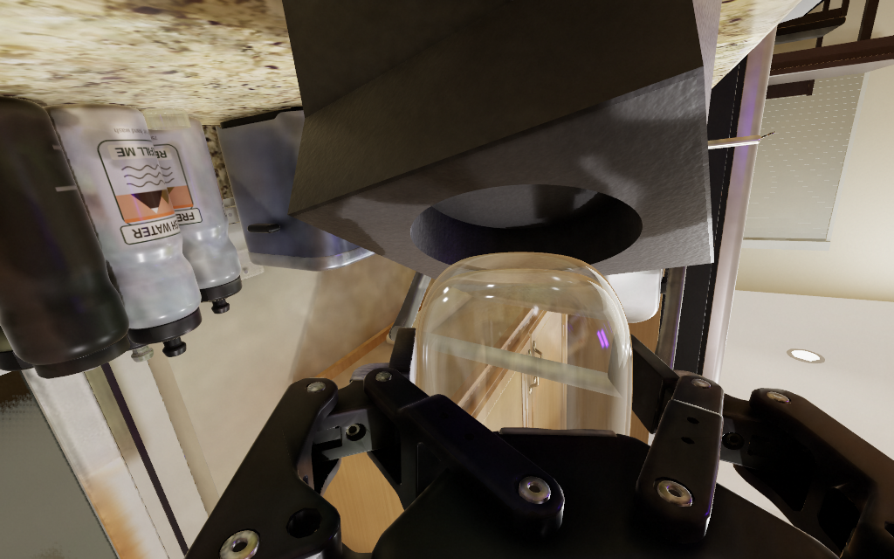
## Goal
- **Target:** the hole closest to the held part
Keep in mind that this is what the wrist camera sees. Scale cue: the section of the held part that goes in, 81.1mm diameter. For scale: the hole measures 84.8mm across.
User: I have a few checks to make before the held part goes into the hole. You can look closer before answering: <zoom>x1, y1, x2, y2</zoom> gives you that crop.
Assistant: <zoom>270, 59, 770, 559</zoom>
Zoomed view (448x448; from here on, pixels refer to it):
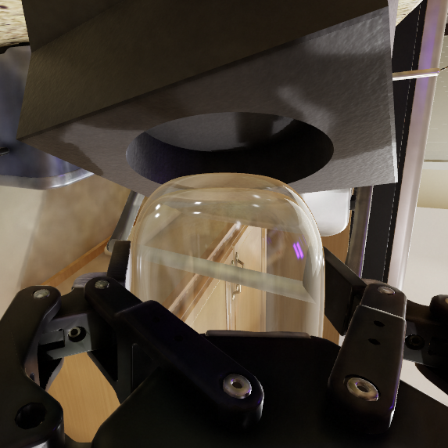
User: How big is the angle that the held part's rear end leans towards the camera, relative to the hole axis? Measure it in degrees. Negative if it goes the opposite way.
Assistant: -8
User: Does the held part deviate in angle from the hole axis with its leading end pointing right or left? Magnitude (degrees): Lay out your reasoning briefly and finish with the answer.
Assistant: Leading end at [222, 182]
50 mm back along its center line: [222, 292]
If it were straight, that would be at [222, 293]
The difference has a component of 0.6 px left
At about 2.34 px/mm, that's 0.6 / 2.34 = 0.3 mm
Its rear end leans asin(0.3 / 50) = 0° that way
=> 0°
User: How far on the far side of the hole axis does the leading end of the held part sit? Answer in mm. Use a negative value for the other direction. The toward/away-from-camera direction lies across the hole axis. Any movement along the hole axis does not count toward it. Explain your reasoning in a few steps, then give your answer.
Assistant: Leading end at [222, 182], hole at [224, 163]
Gap along the axis ≈ 4.2 mm
Pushed straight in, it lands at [222, 173]
Its miss has a component of 10.7 px away from the camera
Scale that way ≈ 0.8 px/mm
Offset = 10.7 / 0.8 = 13.4 mm
=> 13.4
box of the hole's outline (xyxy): [126, 112, 333, 192]
